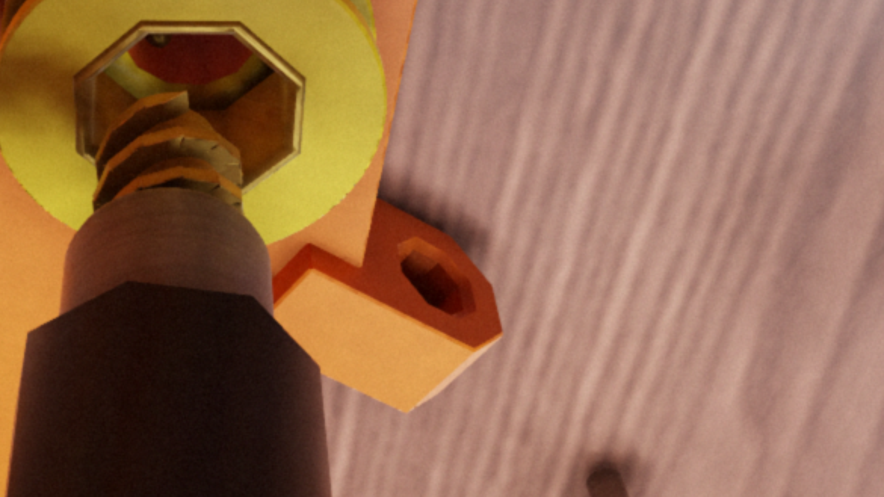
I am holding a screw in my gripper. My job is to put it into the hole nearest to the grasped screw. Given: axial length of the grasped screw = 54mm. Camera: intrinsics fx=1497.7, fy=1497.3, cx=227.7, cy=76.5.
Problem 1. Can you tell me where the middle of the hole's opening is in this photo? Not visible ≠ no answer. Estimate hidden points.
[188, 118]

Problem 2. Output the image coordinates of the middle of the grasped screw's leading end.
[170, 140]

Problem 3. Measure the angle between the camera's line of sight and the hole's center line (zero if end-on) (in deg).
38°

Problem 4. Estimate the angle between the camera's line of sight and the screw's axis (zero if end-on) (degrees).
39°

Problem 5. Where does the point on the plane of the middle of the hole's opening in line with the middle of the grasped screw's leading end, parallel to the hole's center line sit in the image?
[170, 135]

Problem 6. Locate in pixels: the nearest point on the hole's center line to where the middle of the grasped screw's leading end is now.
[188, 122]

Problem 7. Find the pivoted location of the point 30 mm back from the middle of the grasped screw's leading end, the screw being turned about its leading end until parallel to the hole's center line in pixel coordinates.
[168, 411]

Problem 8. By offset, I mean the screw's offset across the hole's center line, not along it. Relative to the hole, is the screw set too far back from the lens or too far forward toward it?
Too far back from the lens, 1.9 mm.

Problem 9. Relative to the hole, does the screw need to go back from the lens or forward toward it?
Forward toward the lens, 1.9 mm.

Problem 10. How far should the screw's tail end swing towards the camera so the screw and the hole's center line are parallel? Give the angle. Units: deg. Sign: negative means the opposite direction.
0

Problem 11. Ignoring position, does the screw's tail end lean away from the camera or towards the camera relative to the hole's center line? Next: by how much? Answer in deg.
0°

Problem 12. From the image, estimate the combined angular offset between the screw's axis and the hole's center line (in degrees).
0°
